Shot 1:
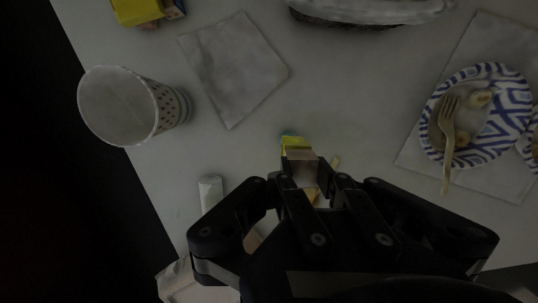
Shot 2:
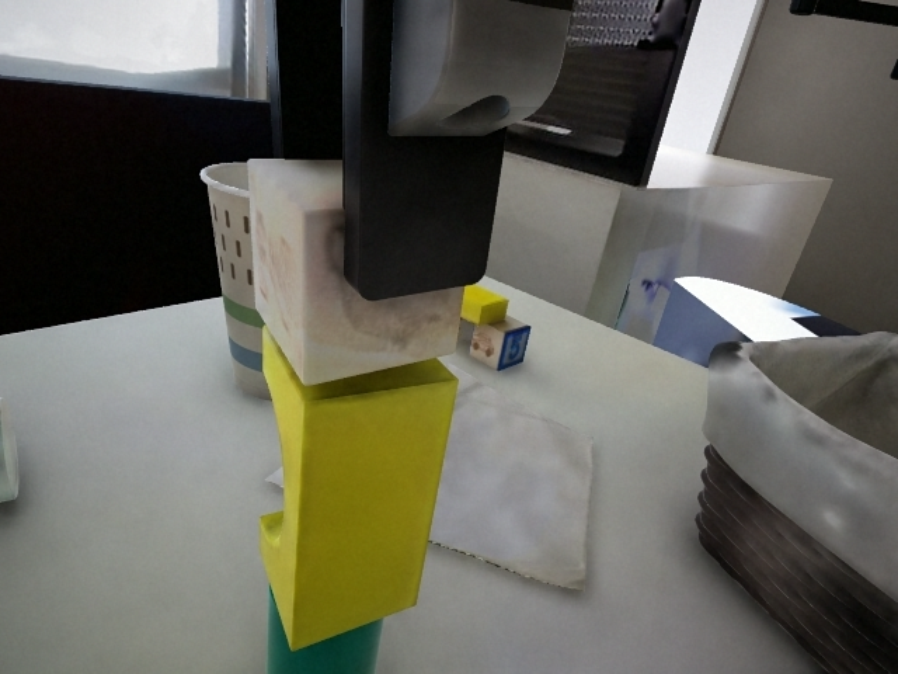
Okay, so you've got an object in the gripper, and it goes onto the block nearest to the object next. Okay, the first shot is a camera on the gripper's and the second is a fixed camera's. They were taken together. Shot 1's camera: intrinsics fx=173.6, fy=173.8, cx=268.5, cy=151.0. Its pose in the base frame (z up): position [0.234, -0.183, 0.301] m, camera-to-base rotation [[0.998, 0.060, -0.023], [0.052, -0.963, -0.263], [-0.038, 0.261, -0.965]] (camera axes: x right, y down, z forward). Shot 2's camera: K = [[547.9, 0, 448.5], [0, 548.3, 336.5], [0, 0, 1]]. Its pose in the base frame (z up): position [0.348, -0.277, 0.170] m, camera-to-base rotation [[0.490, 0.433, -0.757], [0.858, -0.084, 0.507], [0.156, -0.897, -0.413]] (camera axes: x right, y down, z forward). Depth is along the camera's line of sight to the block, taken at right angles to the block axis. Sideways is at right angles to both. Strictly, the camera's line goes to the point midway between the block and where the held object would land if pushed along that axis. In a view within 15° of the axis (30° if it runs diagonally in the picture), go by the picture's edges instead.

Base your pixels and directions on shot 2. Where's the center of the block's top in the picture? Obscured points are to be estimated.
(357, 351)
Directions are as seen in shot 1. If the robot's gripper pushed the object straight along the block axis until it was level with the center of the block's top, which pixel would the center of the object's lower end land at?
(296, 160)
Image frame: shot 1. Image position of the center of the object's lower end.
(297, 161)
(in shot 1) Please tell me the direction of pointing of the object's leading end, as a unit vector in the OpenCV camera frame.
[-0.02, -0.33, 0.94]
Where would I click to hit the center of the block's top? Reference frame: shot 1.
(296, 159)
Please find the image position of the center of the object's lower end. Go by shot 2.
(352, 331)
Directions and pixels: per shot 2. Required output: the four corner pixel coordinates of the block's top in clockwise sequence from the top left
(261, 325), (395, 315), (461, 379), (304, 402)
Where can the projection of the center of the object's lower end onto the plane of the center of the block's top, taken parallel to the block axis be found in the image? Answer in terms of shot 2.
(350, 352)
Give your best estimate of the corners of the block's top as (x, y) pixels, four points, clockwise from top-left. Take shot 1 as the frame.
(284, 144), (312, 146), (308, 172), (282, 171)
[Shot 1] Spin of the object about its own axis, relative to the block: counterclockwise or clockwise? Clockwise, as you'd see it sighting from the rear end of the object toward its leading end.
counterclockwise
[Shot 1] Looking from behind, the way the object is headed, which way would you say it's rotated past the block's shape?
Counterclockwise.
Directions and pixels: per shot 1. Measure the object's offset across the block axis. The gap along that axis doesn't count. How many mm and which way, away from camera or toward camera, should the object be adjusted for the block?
1.6 mm toward the camera.
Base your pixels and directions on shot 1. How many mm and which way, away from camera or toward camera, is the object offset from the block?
1.6 mm away from the camera.
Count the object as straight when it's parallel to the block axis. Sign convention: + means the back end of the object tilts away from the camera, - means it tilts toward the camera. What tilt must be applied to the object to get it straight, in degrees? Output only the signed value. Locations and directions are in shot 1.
-5
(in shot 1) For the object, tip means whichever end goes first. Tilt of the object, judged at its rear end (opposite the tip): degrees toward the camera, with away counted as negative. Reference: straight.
-5°
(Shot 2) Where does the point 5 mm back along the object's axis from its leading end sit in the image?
(353, 307)
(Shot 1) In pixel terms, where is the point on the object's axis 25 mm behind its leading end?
(302, 172)
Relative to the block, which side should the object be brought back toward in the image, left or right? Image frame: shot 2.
Right
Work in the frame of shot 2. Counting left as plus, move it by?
-1.3 mm
